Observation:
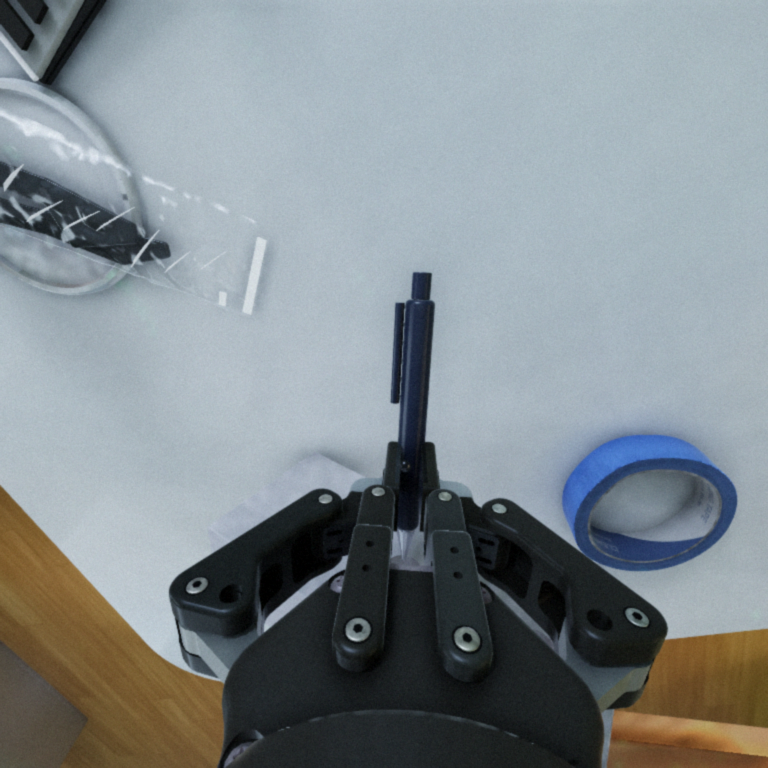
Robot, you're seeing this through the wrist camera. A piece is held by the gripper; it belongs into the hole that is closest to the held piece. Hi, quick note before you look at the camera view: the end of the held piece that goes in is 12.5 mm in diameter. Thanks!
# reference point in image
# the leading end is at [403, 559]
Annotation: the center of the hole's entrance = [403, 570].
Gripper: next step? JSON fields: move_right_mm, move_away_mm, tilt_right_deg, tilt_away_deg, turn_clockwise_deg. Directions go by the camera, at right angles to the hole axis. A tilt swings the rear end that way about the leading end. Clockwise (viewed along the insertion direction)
{"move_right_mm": 0.6, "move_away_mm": -2.8, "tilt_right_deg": 3, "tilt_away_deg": -12, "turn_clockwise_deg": 0}

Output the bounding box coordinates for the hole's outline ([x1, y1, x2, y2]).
[385, 554, 422, 586]

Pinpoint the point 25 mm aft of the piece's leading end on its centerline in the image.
[406, 514]

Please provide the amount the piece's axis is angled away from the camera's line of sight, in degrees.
53

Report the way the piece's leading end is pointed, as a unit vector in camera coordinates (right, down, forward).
[-0.04, 0.97, 0.25]

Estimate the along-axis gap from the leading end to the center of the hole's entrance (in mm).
4.3

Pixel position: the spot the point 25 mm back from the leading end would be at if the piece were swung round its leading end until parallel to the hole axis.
[408, 522]

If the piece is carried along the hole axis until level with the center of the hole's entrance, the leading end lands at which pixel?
[403, 565]
